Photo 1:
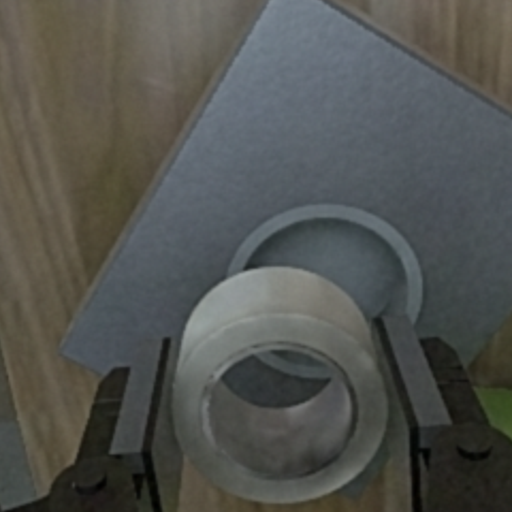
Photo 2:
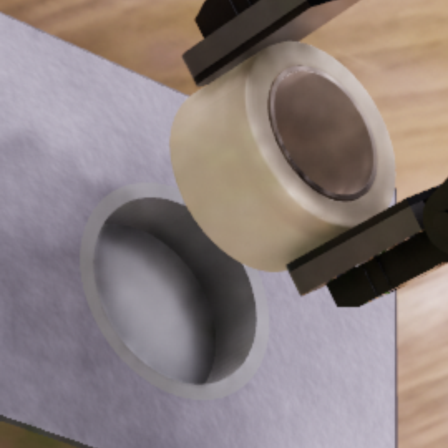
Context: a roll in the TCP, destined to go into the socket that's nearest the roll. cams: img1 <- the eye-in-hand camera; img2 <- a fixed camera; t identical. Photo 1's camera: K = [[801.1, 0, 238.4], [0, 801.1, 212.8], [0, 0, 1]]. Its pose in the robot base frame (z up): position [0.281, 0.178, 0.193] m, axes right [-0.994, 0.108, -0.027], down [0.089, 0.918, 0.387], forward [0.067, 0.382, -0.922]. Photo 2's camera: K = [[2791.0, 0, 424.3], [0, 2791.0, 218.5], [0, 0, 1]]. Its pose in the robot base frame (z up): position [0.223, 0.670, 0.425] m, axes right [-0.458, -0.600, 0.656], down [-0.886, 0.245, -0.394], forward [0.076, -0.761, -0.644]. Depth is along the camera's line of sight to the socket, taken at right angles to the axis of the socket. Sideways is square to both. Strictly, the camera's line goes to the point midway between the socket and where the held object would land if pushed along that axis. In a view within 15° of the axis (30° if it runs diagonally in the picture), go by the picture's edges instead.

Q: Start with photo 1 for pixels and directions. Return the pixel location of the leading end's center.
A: (276, 353)
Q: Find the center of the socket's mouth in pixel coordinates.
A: (323, 295)
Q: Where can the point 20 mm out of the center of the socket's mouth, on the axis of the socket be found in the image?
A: (329, 339)
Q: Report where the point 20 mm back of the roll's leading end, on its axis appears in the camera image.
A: (278, 405)
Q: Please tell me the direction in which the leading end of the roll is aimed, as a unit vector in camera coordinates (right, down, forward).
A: [0.02, -0.31, 0.95]
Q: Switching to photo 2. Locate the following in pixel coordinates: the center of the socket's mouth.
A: (176, 289)
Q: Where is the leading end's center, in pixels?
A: (244, 180)
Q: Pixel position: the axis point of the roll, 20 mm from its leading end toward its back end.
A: (313, 138)
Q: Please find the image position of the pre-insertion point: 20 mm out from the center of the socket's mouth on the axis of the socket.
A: (237, 251)
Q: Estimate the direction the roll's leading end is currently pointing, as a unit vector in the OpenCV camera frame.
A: [-0.71, 0.40, 0.58]
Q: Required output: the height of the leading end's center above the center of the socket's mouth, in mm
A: 28.0 mm
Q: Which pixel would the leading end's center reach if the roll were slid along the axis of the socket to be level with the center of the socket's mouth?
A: (160, 236)
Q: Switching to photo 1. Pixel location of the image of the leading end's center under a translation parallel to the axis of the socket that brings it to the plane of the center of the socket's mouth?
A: (274, 289)
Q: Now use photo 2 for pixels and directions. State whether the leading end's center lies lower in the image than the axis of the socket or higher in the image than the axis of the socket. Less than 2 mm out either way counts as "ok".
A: Higher
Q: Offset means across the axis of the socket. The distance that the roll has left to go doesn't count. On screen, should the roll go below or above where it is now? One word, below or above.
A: below
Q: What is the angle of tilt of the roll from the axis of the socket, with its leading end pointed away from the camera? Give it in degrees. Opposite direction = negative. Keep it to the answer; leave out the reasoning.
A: -4
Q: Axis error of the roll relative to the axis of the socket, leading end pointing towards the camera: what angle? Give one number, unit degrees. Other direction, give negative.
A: 4
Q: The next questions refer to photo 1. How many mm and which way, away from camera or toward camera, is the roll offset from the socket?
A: 2.6 mm toward the camera.
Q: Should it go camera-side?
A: No.
